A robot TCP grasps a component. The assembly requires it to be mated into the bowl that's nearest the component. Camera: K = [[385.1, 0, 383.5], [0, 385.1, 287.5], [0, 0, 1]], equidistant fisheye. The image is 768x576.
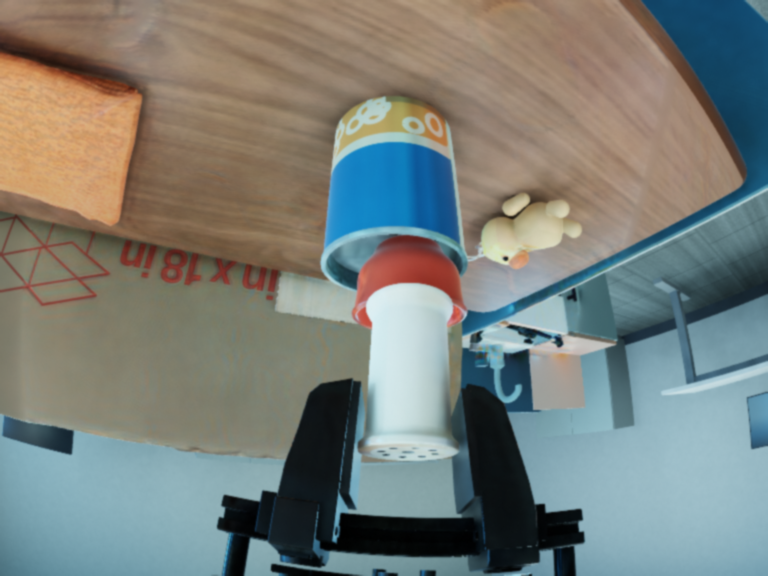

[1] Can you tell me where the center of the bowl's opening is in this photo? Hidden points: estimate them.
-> (409, 317)
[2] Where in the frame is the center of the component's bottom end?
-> (409, 307)
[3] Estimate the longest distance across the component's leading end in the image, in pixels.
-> 87
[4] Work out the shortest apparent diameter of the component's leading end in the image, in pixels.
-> 45
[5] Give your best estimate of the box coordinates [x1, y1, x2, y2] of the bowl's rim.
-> [357, 299, 461, 332]
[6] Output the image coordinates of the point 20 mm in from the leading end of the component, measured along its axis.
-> (409, 361)
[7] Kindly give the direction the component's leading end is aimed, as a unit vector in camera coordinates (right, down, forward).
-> [0.04, -0.82, 0.56]
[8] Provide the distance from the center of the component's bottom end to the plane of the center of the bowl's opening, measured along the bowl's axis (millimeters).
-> 4.9
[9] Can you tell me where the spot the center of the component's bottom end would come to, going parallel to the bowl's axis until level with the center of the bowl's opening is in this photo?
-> (409, 293)
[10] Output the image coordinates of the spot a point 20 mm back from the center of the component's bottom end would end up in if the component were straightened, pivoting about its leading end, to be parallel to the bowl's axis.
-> (410, 365)
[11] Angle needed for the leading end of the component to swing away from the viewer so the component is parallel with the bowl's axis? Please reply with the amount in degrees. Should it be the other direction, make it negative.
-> -12
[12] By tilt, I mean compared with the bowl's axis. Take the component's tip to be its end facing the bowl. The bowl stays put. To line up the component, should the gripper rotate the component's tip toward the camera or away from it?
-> Rotate the tip 12° toward the camera.
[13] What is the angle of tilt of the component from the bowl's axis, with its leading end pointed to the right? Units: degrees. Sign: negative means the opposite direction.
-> 1
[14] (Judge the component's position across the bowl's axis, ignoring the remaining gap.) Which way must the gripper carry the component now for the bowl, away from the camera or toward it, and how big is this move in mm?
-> Away from the camera, 26.2 mm.
